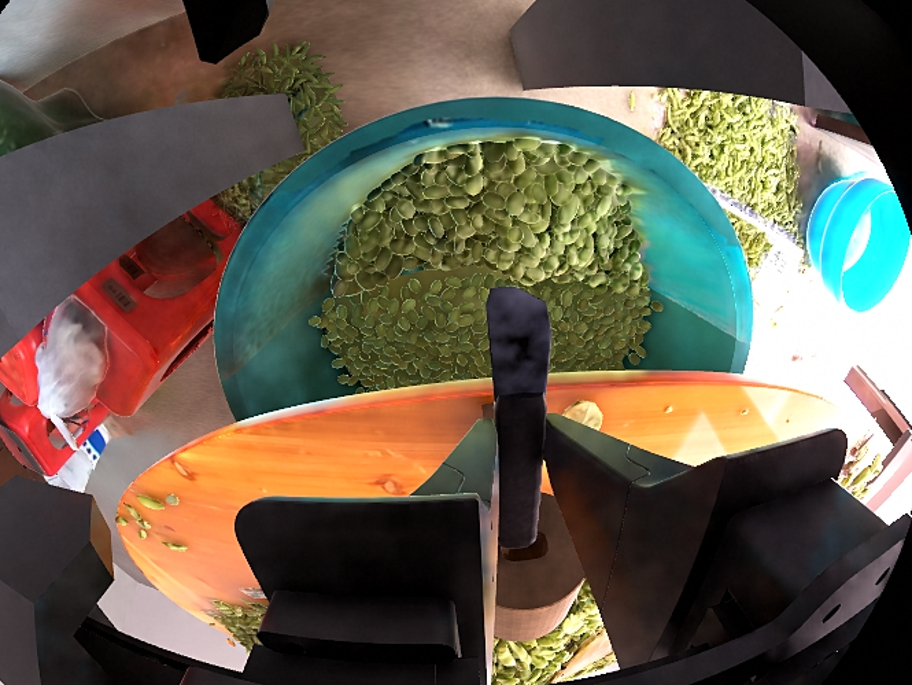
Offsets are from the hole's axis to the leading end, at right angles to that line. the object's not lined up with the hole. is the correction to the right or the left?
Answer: to the right

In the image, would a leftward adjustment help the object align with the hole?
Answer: No

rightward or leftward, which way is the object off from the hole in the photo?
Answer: leftward

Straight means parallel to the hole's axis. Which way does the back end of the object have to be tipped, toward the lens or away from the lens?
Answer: Toward the lens
